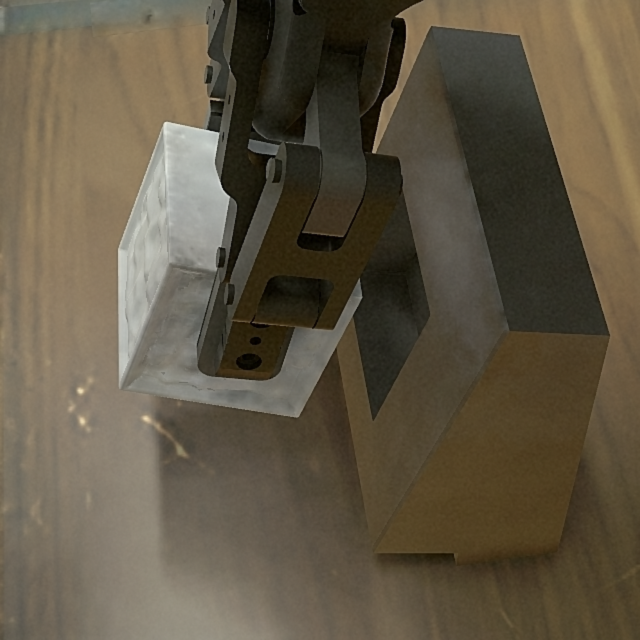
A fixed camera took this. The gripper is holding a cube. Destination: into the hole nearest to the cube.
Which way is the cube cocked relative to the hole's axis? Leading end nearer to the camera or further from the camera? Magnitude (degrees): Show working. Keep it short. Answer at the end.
If it were straight, the cube would be seen about 73° from end-on
It's seen about 72° from end-on
Its rear end leans 73 - 72 = 1° nearer to the camera, so its leading end points further from the camera
So: Further, 1°
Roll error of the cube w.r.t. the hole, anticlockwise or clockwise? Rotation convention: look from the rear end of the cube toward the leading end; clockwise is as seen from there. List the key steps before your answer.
Across its leading end, its midline runs from (291, 346) to (354, 224)
Matched to the hole, that would run from (290, 339) to (355, 231)
So it's rolled about 6° anticlockwise
So: Anticlockwise
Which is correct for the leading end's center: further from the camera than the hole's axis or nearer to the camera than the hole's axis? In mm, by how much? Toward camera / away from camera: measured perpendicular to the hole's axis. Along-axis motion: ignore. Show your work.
Leading end at (321, 288), hole at (384, 290)
Gap along the axis ≈ 18.3 mm
Pushed straight in, it lands at (383, 291)
Its miss has a component of 0.5 px further from the camera
Scale that way ≈ 1.18 px/mm
Offset = 0.5 / 1.18 = 0.4 mm
So: Further, 0.4 mm
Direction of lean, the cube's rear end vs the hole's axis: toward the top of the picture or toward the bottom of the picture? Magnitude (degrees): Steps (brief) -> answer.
Leading end at (321, 288)
50 mm back along its center line: (148, 255)
If it were straight, that would be at (144, 278)
The difference has a component of 23.2 px toward the top of the picture
At about 3.72 px/mm, that's 23.2 / 3.72 = 6.2 mm
Its rear end leans asin(6.2 / 50) = 7° that way, so its leading end points toward the bottom of the picture
So: Up, 7°
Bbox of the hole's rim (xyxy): [344, 156, 430, 422]
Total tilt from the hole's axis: 7°
